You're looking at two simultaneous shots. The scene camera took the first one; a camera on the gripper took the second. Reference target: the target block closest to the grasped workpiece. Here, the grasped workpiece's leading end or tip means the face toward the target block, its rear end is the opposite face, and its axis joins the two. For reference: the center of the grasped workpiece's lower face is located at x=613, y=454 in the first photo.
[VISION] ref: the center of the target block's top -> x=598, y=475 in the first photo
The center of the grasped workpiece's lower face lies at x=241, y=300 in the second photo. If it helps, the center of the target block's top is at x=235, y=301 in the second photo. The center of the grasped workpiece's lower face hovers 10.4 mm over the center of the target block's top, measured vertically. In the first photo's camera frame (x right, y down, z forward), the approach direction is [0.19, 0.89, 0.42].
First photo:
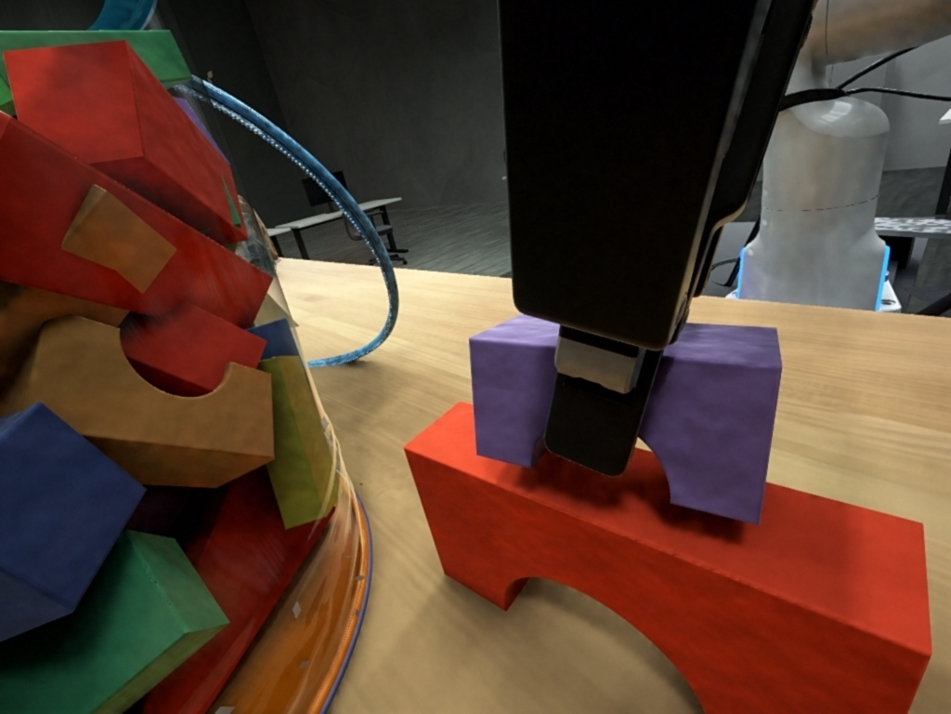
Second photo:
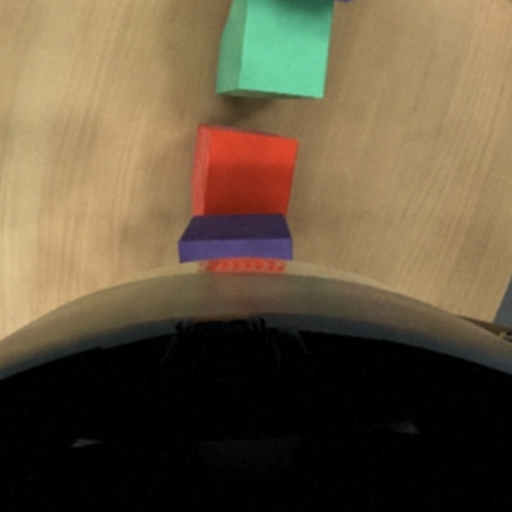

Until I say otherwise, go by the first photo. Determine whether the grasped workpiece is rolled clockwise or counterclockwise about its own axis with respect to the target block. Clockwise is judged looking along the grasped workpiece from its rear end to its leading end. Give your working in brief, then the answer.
Across its leading end, its midline runs from x=503, y=431 to x=759, y=485
Matched to the target block, that would run from x=511, y=425 to x=757, y=495
So it's rolled about 9° counterclockwise
Answer: counterclockwise

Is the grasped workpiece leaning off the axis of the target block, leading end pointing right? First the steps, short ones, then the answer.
Leading end at x=613, y=454
20 mm back along its center line: x=615, y=392
If it were straight, that would be at x=608, y=397
The difference has a component of 7.0 px right
At about 3.68 px/mm, that's 7.0 / 3.68 = 1.9 mm
Its rear end leans asin(1.9 / 20) = 5° that way, so its leading end points left
Answer: no

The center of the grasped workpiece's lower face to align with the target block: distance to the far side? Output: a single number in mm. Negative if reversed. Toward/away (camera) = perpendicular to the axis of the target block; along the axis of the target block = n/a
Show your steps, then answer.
The first photo: leading end at x=613, y=454, target block at x=598, y=475
The second photo: leading end at x=241, y=300, target block at x=235, y=301
Let g be the gap along the axis, d the offset away from the first photo's camera, and s the offset to the right in the first photo
s ≈ 4.7 mm
In the first photo it looks 6.0 mm out along the axis: 0.75 g + 0.66 d - 0.01 s = 6.0
In the second photo it looks 2.5 mm across the axis (right is positive): -1.0 d - 0.02 s = 2.5
Solving: g = 10.3 mm, d = -2.6 mm
Answer: 2.6

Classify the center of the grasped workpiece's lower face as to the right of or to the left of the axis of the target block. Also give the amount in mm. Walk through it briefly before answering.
Leading end at x=613, y=454, target block at x=598, y=475
Gap along the axis ≈ 10.4 mm
Pushed straight on, it lands at x=615, y=481
Its miss has a component of 15.7 px right
Scale that way ≈ 3.31 px/mm
Offset = 15.7 / 3.31 = 4.7 mm
Answer: right, 4.7 mm

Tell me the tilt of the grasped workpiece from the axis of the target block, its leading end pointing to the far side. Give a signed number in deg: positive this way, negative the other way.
-10

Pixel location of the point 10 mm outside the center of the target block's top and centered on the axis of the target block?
x=596, y=450

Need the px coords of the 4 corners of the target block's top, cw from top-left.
x=401, y=447, x=460, y=399, x=925, y=521, x=935, y=660

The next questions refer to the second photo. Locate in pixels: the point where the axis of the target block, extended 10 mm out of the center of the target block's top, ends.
x=239, y=311

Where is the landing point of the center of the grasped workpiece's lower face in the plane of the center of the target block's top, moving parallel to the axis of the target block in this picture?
x=236, y=290

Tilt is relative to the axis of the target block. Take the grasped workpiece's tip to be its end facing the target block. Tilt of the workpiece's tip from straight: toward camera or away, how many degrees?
Away, 6°
